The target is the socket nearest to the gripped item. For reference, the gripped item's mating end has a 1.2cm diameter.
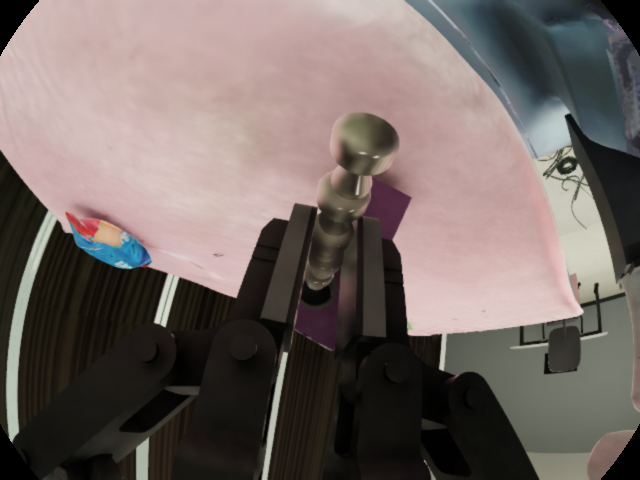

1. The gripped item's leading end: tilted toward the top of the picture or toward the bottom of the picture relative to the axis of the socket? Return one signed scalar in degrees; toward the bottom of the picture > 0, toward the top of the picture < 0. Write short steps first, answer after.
Leading end at [315, 281]
50 mm back along its center line: [333, 226]
If it were straight, that would be at [321, 233]
The difference has a component of 8.4 px toward the top of the picture
At about 3.44 px/mm, that's 8.4 / 3.44 = 2.4 mm
Its tail end leans asin(2.4 / 50) = 3° that way, so its leading end points toward the bottom of the picture
Answer: 3
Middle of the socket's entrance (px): [315, 287]
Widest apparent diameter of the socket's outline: 37 px
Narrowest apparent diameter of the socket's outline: 35 px
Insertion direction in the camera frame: [-0.05, 0.40, 0.91]
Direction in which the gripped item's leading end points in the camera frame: [-0.11, 0.44, 0.89]
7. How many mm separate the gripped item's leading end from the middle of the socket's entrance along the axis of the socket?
Hard to tell when looking along the axis: probably 3 to 17 mm. A side view would settle it.
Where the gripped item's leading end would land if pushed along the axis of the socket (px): [315, 287]
